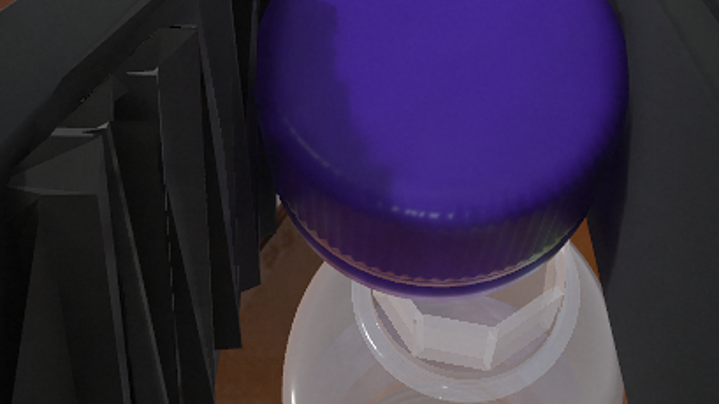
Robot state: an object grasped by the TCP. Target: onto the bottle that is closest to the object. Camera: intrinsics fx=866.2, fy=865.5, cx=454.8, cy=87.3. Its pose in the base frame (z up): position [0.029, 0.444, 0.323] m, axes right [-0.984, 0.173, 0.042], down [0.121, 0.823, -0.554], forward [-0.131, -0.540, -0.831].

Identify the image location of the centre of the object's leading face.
(436, 148)
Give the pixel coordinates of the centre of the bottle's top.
(471, 238)
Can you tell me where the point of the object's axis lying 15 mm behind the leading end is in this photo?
(443, 53)
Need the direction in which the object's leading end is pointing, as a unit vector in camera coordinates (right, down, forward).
[-0.06, 0.55, 0.83]
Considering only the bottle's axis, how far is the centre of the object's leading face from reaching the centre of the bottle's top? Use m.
0.0259 m
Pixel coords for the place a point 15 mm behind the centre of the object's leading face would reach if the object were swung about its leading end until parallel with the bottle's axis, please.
(441, 53)
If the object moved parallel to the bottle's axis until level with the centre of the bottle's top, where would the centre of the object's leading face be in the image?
(431, 257)
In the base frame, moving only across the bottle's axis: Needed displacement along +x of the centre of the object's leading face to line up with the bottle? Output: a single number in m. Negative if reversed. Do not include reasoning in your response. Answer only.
-0.0052
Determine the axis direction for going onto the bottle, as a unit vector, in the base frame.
[0.00, 0.00, -1.00]
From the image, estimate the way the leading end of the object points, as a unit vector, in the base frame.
[0.01, 0.00, -1.00]
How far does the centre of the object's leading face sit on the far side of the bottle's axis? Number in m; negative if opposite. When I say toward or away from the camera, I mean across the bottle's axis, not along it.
-0.0029
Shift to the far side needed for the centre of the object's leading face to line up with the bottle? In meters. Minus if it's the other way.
0.0029
